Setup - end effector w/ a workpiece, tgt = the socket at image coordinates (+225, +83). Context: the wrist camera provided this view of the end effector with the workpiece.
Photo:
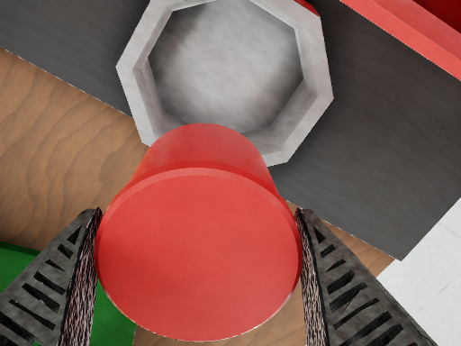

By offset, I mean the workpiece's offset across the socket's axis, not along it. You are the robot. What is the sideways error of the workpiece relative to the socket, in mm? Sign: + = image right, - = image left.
-4.7 mm
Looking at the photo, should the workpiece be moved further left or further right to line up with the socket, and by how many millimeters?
Further right, 4.7 mm
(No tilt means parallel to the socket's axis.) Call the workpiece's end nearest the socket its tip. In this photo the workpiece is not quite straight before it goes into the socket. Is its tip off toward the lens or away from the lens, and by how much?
Away from the lens, 2°
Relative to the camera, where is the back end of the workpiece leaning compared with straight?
Toward the camera
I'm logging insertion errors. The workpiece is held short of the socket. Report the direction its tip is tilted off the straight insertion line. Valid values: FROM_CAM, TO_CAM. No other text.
FROM_CAM
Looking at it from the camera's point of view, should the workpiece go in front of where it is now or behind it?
front
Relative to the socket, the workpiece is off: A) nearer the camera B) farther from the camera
B
